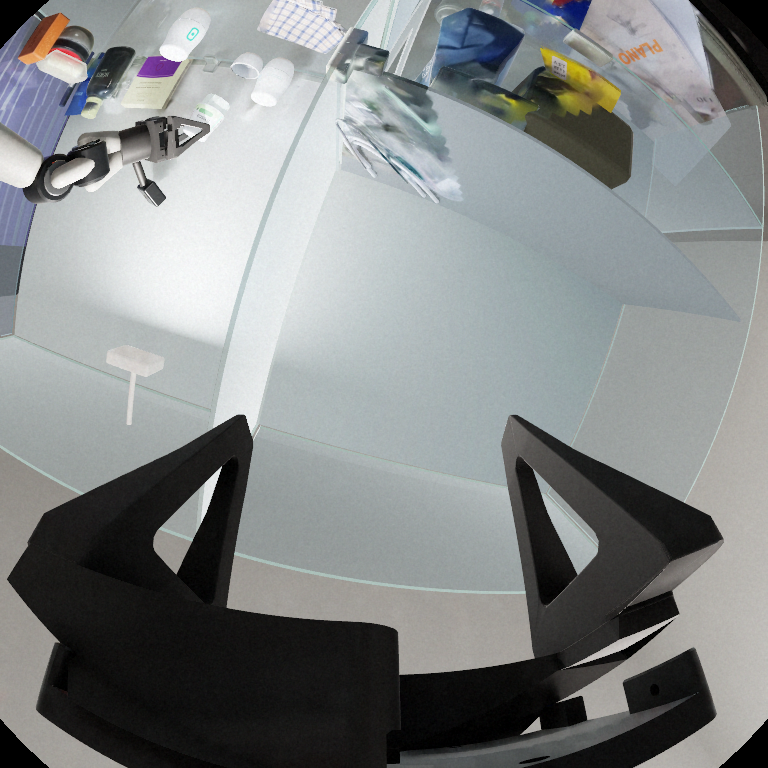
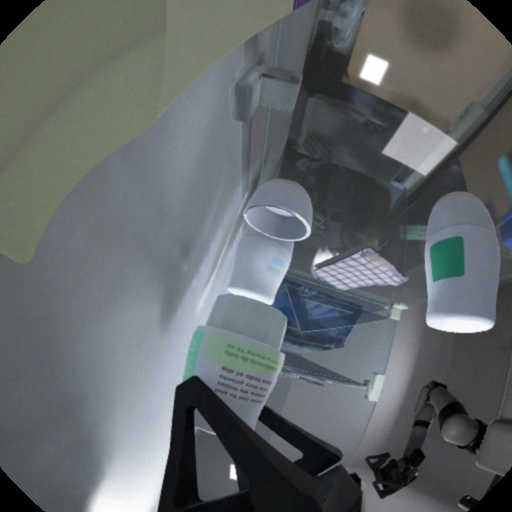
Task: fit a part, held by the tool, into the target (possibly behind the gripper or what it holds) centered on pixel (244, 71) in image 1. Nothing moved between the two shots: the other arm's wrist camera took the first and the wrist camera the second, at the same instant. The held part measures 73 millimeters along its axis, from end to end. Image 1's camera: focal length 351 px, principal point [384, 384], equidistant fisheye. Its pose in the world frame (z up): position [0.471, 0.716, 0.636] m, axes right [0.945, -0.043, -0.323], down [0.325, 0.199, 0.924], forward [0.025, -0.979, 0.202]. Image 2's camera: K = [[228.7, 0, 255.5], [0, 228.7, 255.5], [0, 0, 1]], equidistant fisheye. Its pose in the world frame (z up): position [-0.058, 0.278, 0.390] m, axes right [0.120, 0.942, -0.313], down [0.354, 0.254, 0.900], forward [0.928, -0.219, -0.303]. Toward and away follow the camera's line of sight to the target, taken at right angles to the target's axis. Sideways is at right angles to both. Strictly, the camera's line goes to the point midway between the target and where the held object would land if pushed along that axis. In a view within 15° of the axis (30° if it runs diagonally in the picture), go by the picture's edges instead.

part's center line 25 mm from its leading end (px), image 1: [210, 112]
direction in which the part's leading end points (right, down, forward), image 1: [0.51, -0.84, -0.16]
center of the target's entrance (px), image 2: [276, 224]
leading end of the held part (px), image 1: [218, 100]
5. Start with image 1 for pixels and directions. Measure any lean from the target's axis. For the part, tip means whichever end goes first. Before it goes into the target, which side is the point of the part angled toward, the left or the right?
It's angled toward the right.
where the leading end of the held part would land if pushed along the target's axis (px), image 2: [282, 216]
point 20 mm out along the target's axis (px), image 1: [239, 80]
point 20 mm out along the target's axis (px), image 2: [268, 247]
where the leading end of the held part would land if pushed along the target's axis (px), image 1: [236, 69]
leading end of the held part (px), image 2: [251, 310]
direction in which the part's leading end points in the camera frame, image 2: [0.30, -0.82, 0.50]
